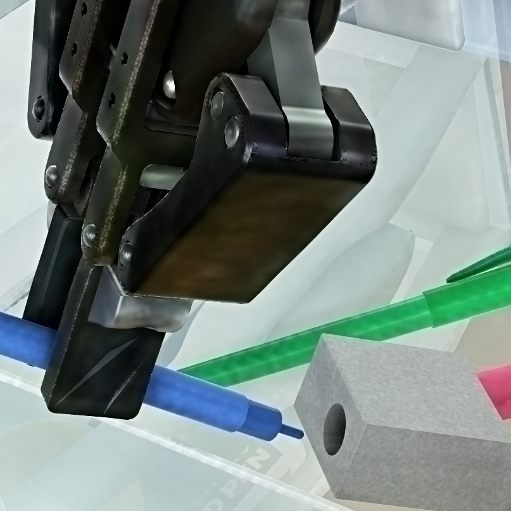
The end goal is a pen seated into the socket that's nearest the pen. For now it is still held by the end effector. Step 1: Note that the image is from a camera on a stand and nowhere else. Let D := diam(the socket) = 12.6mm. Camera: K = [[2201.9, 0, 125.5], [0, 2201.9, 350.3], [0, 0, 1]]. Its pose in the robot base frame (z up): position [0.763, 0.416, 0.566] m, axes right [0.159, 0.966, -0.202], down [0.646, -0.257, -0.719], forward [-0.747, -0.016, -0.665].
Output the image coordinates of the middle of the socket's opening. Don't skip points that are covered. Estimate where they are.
(334, 429)

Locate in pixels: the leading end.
(302, 435)

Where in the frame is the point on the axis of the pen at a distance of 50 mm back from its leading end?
(131, 377)

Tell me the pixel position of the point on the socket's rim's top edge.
(337, 403)

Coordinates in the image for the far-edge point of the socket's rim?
(323, 428)

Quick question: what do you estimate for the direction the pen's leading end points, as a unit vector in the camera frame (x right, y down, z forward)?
[0.82, 0.28, 0.51]

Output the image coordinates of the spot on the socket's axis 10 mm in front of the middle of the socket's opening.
(295, 424)

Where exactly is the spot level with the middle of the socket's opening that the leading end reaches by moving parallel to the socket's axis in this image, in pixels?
(330, 439)

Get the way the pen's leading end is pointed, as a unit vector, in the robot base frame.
[-0.07, 0.71, -0.70]

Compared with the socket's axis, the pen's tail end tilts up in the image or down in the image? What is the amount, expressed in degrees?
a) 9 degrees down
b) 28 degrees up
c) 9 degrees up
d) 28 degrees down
c

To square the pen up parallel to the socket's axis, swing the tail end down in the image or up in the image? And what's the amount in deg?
down, 9 degrees

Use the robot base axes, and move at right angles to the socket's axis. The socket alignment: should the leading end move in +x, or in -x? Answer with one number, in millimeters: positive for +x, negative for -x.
-0.5

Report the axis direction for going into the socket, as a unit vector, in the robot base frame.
[0.00, 0.87, -0.49]

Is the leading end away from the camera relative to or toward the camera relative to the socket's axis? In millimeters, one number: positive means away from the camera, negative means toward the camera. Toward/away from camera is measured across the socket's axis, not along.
1.4

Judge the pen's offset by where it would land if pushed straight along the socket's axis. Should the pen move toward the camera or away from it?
toward

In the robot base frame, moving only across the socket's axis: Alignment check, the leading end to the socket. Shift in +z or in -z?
+z

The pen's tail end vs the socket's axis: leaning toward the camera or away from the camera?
toward
